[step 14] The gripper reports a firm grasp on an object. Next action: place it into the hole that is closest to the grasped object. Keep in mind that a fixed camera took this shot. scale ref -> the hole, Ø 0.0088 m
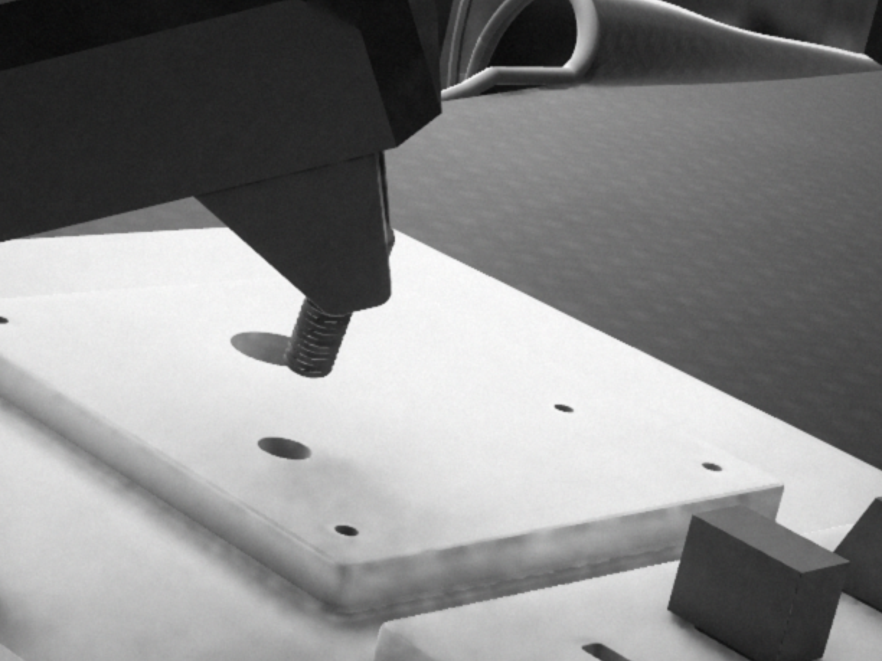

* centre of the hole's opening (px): (285, 447)
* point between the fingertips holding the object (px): (354, 277)
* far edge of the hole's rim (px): (287, 438)
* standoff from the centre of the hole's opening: 11.8 mm
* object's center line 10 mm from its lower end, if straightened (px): (319, 307)
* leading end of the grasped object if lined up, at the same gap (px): (299, 380)
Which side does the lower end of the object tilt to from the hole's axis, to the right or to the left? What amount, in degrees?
left, 6°
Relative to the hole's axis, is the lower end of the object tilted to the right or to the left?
left
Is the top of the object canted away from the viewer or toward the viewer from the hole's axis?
toward
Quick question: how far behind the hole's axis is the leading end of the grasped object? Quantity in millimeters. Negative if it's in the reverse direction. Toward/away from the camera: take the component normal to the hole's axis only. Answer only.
9.0
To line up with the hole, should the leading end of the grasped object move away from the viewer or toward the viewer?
toward
